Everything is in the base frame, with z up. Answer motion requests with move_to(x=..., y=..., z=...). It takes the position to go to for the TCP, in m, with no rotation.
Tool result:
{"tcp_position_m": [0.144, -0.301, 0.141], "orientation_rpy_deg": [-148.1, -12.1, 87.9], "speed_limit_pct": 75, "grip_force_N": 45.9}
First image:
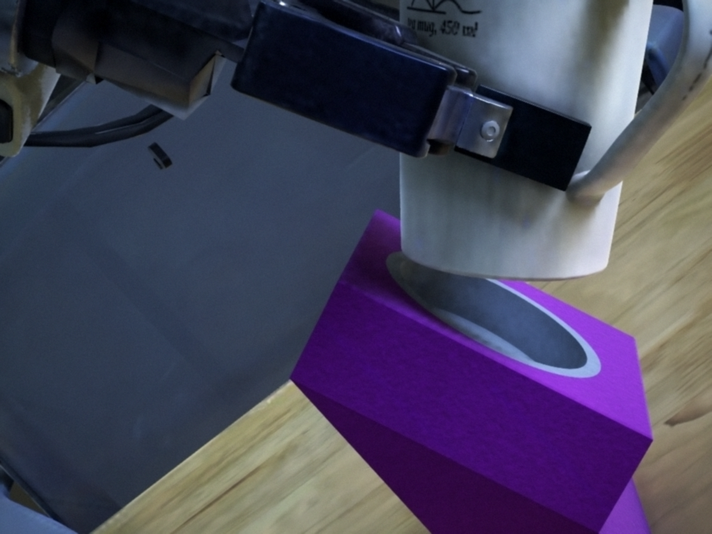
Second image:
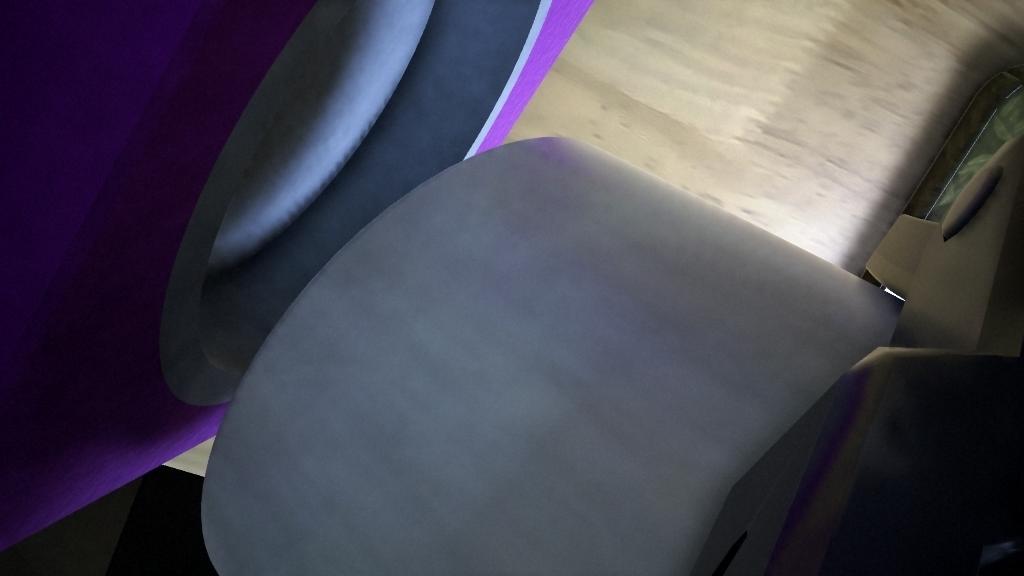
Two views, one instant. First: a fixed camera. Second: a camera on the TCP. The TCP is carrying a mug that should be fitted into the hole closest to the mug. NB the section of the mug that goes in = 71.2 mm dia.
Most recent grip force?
45.9 N
